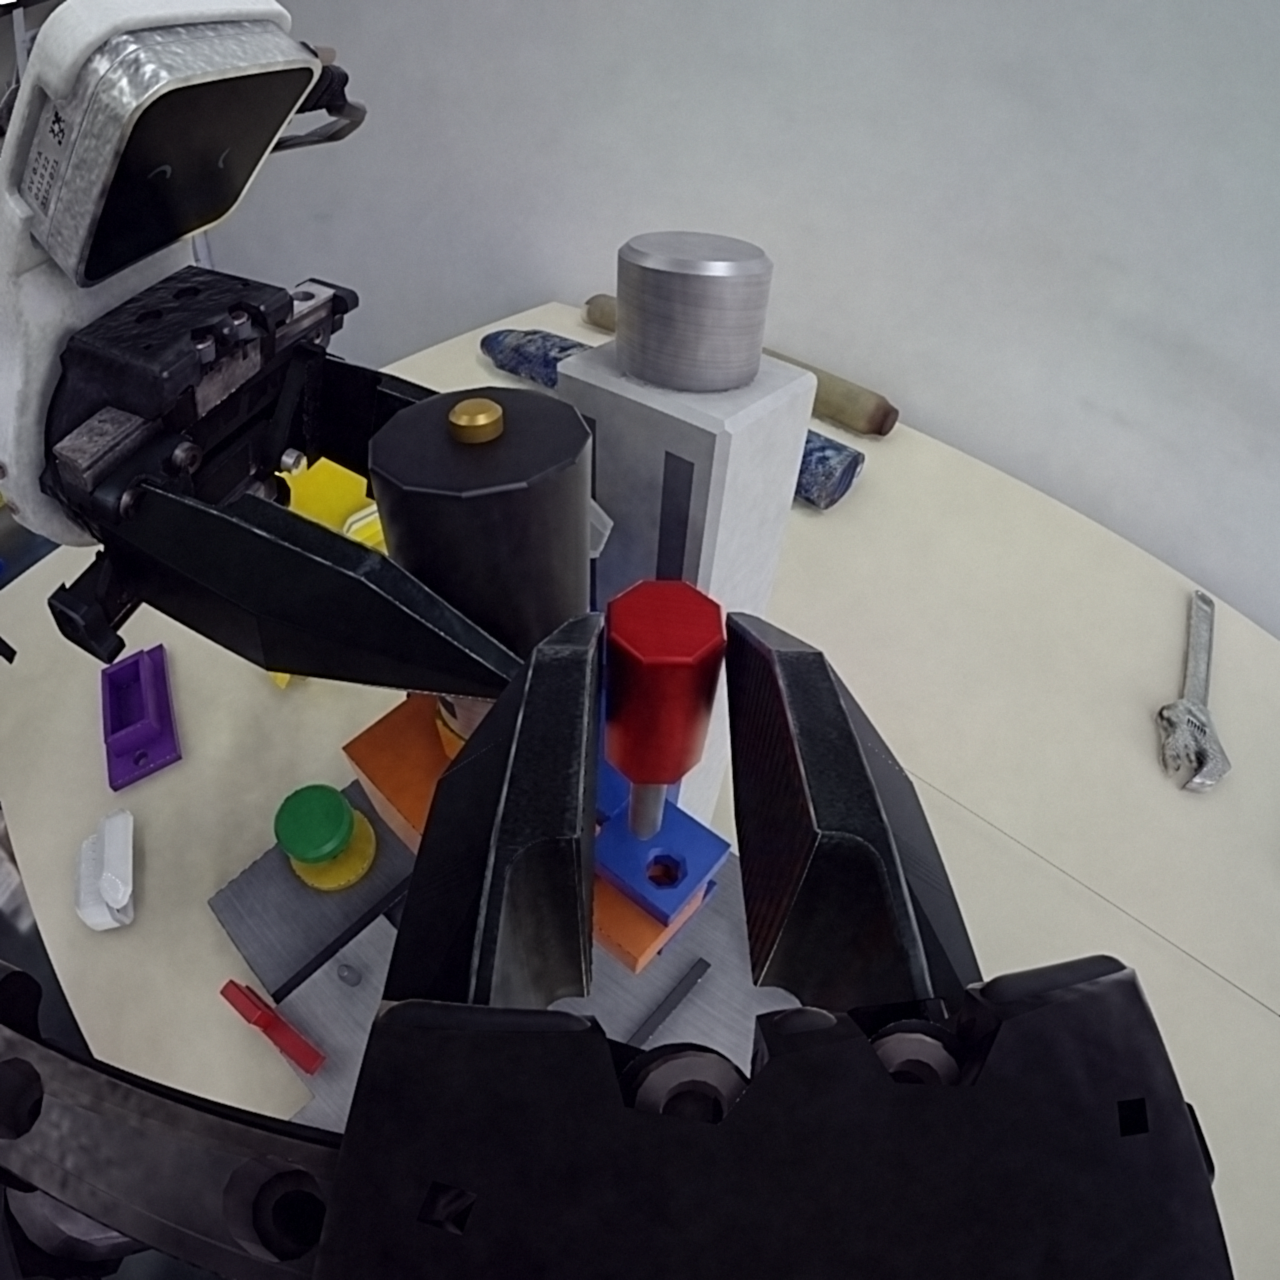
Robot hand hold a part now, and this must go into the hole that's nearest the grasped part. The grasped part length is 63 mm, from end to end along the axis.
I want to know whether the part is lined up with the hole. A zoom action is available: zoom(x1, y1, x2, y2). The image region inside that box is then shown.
zoom(520, 710, 730, 920)
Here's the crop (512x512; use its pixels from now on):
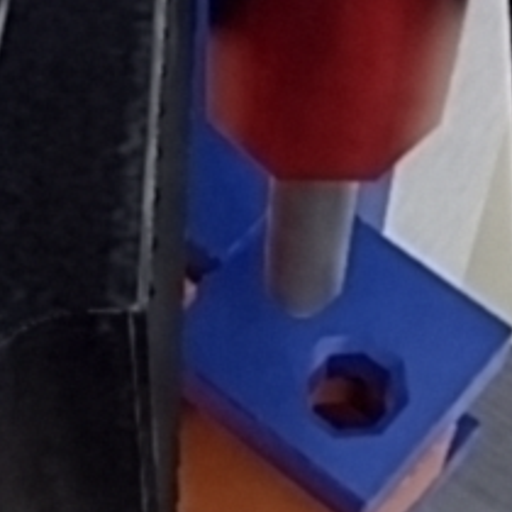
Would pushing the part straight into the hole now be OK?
No. Shift the part 5.3 mm to the right and 2.5 mm nearer to the camera. Then push it straight in.
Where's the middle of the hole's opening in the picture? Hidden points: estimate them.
(351, 385)
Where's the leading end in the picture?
(300, 304)
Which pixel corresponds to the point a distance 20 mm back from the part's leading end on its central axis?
(313, 187)
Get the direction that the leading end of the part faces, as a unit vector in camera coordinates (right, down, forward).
[-0.04, 0.67, 0.74]
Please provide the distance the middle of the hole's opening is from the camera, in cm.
14.3 cm
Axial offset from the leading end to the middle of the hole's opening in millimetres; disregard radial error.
9.9 mm
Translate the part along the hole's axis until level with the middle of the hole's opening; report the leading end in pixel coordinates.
(295, 352)
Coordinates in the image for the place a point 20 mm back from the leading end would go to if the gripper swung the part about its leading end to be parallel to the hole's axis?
(312, 184)
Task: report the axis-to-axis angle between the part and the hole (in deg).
1
